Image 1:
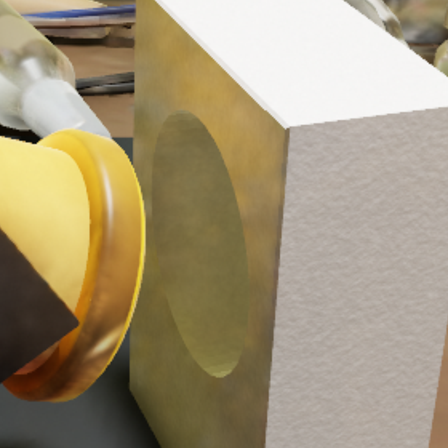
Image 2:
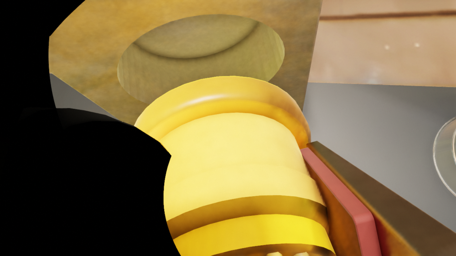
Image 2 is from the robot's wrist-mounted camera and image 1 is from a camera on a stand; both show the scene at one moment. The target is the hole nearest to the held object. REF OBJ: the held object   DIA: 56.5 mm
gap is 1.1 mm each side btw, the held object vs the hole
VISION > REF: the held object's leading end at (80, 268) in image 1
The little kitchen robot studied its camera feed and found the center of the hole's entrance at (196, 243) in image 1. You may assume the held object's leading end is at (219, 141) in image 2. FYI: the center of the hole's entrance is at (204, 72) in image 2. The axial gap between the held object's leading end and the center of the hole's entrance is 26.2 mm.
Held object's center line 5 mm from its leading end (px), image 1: (59, 264)
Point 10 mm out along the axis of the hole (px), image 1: (152, 250)
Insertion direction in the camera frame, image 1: [0.91, -0.14, 0.40]
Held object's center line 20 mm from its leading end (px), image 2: (228, 193)
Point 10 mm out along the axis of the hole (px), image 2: (208, 97)
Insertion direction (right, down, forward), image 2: [-0.18, -0.92, 0.35]
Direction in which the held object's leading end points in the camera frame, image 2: [-0.16, -0.72, 0.67]
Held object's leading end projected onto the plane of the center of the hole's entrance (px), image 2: (206, 73)
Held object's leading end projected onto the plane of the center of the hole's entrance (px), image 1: (197, 249)
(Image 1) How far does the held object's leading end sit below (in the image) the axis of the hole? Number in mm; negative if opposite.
1.2
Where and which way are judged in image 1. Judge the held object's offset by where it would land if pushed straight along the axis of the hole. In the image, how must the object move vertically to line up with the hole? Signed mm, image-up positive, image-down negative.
+1.2 mm
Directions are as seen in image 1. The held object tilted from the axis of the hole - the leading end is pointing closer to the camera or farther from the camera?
Farther
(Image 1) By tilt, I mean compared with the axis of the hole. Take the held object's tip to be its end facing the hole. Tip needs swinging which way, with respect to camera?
Toward the camera.
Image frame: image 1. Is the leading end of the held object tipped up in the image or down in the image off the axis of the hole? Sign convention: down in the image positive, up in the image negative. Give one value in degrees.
17
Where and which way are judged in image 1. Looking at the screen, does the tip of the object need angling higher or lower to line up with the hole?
Higher
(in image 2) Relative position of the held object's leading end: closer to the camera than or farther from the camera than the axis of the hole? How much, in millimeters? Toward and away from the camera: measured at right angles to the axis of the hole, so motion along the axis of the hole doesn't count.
0.9 mm farther
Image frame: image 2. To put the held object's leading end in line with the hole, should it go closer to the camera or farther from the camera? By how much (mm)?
0.9 mm closer
